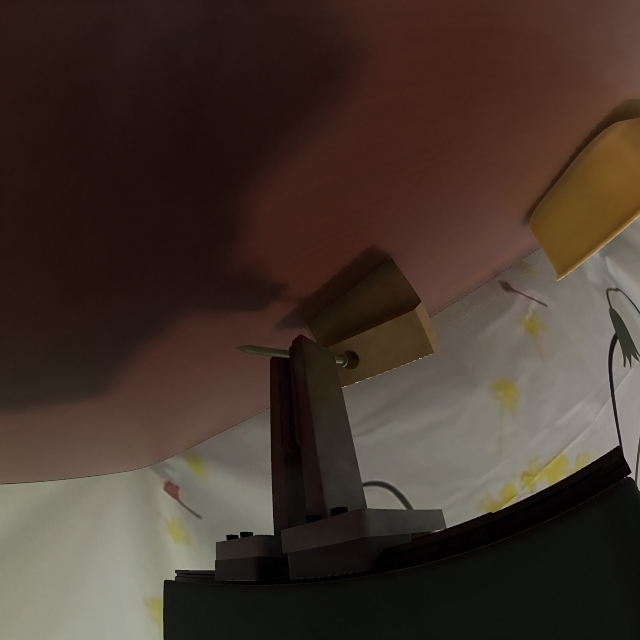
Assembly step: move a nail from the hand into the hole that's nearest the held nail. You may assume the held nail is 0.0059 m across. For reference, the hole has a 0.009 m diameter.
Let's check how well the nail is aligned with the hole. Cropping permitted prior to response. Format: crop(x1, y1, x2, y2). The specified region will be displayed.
crop(300, 310, 400, 410)
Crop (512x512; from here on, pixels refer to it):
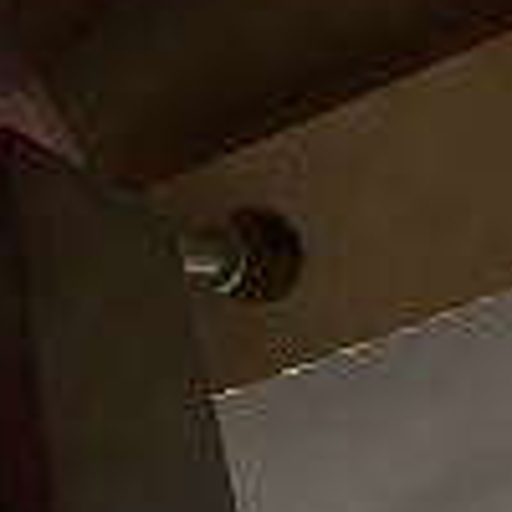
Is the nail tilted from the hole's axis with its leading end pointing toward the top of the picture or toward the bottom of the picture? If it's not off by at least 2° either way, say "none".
Down
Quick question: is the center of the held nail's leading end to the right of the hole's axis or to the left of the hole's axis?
Left
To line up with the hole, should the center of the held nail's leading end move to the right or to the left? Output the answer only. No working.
Right
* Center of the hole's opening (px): (255, 255)
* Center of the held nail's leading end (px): (218, 258)
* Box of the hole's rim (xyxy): [207, 206, 303, 303]
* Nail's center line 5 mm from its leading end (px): (185, 255)
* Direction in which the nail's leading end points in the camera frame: [0.63, 0.16, 0.76]
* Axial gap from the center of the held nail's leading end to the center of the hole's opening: 2 mm
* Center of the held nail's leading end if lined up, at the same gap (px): (247, 262)
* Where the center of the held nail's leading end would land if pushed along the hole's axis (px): (226, 252)
